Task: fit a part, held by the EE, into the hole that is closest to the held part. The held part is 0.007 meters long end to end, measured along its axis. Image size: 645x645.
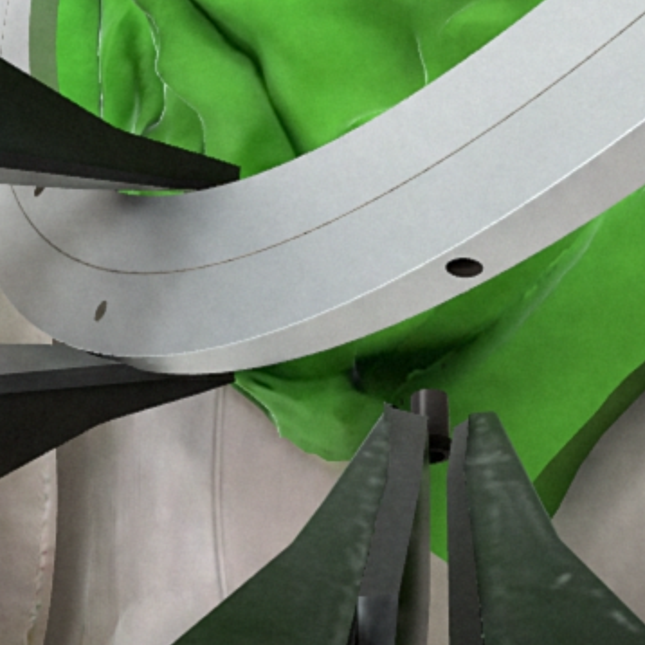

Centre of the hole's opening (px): (464, 267)
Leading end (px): (429, 397)
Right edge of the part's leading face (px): (448, 396)
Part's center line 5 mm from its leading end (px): (431, 439)
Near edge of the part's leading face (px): (429, 388)
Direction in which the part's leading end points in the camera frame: [-0.04, -0.81, 0.59]
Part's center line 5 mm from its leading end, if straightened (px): (427, 439)
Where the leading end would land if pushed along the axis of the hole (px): (435, 274)
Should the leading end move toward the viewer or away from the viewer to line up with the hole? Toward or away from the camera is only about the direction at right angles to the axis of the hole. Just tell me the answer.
Toward
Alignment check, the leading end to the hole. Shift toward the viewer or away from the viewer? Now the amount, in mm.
1.7 mm toward
